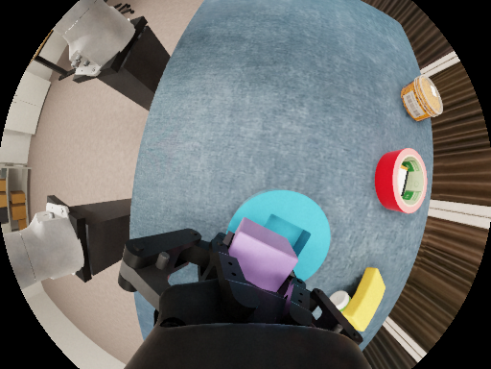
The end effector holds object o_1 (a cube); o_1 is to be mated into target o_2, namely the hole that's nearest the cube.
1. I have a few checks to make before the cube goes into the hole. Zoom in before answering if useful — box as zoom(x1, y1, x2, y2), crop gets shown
zoom(150, 150, 340, 340)
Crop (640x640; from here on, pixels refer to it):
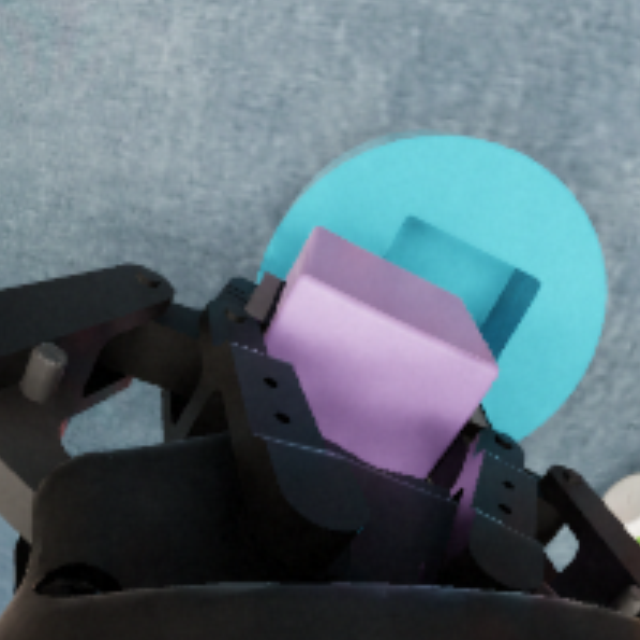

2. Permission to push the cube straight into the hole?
Not yet. Move the cube 2.86 cm to the right and 1.03 cm away from the viewer. Then push it straight in.
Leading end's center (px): [349, 333]
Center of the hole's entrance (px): [437, 320]
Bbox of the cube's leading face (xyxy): [239, 222, 462, 429]
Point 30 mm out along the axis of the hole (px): [450, 356]
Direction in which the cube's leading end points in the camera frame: [0.05, -0.02, 1.00]
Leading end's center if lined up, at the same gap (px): [446, 345]
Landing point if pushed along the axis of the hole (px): [349, 309]
